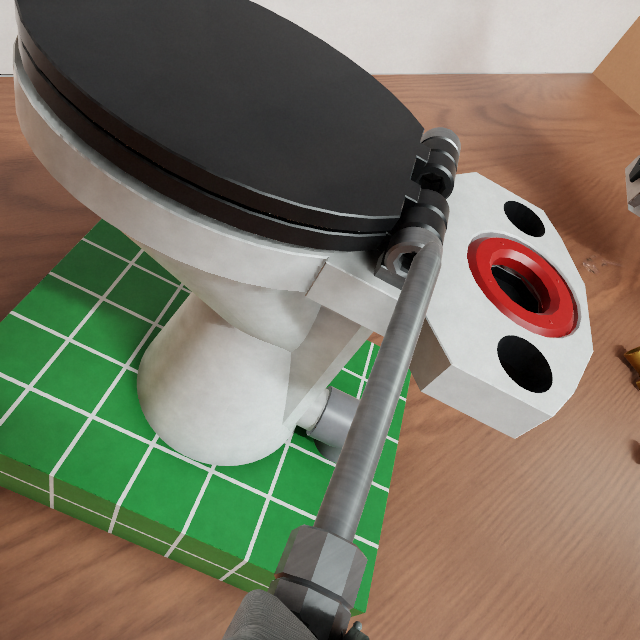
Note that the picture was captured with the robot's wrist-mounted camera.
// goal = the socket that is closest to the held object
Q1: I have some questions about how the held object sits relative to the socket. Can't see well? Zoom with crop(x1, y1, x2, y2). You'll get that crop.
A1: crop(280, 70, 550, 340)
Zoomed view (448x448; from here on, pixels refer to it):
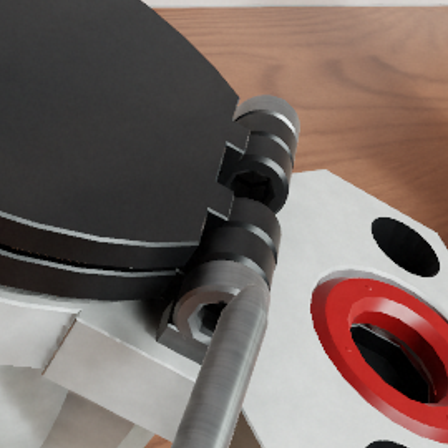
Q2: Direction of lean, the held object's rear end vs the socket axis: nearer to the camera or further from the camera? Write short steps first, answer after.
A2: If it were straight, the held object would be seen about 37° from end-on
It's seen about 42° from end-on
Its rear end leans 42 - 37 = 5° further from the camera, so its leading end points nearer to the camera
Final answer: further
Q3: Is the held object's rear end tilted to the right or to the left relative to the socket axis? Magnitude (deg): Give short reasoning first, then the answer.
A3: Leading end at (254,289)
20 mm back along its center line: (216,400)
If it were straight, that would be at (233,395)
The difference has a component of 16.0 px to the left
At about 8.84 px/mm, that's 16.0 / 8.84 = 1.8 mm
Its rear end leans asin(1.8 / 20) = 5° that way, so its leading end points to the right
Final answer: 5° left
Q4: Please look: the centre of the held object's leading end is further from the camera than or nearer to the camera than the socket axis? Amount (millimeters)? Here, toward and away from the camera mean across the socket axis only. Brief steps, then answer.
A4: Leading end at (254,289), socket at (248,191)
Gap along the axis ≈ 38.3 mm
Pushed straight in, it lands at (283,144)
Its miss has a component of 51.9 px nearer to the camera
Scale that way ≈ 5.58 px/mm
Offset = 51.9 / 5.58 = 9.3 mm
Final answer: 9.3 mm nearer
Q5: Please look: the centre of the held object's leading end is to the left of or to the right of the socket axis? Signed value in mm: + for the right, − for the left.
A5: +3.9
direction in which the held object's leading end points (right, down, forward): [0.35, -0.73, 0.58]
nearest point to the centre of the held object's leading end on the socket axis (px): (214,337)
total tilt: 7°
